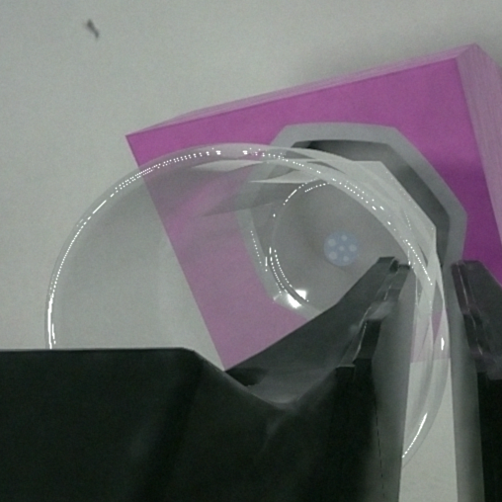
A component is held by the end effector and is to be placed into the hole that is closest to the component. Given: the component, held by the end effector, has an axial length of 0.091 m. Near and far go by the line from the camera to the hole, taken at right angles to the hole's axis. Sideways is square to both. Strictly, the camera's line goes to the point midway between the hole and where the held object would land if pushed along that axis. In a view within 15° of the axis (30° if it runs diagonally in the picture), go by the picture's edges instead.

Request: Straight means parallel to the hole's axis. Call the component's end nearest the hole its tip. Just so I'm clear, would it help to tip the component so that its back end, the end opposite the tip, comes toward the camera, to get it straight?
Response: No
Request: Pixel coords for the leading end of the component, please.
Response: [342, 247]
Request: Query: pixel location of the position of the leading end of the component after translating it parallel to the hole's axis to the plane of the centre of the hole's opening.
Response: [350, 237]
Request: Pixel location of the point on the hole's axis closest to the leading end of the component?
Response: [341, 245]
